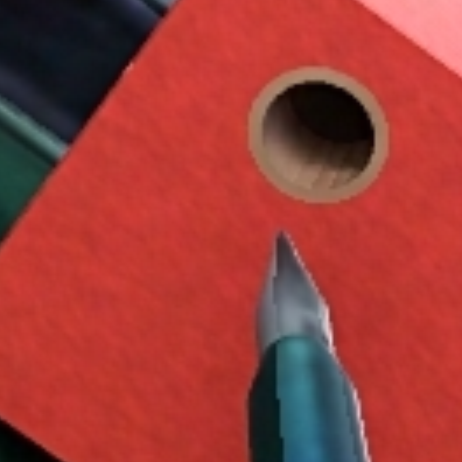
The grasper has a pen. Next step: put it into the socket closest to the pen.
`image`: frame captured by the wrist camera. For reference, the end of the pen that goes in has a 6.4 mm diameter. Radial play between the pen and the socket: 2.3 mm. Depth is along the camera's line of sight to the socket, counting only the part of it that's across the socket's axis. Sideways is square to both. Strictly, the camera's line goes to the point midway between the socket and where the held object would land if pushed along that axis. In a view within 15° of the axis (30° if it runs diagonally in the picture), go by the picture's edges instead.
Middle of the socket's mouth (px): (318, 135)
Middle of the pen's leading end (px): (281, 233)
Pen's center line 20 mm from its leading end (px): (294, 350)
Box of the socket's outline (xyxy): [261, 81, 374, 189]
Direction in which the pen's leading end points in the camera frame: [-0.14, -0.56, 0.82]
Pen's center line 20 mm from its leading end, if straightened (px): (238, 314)
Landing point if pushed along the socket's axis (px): (301, 195)
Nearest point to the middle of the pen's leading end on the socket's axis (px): (298, 172)
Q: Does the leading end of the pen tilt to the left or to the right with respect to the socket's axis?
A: Left
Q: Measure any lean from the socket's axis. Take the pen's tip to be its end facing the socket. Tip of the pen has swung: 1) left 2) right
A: 1
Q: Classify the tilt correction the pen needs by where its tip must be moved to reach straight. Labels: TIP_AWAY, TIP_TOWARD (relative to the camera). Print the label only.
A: TIP_AWAY
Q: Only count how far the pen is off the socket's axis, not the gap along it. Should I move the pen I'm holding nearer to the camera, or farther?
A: I should move it nearer.
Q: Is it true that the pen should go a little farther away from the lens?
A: No
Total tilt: 17 degrees
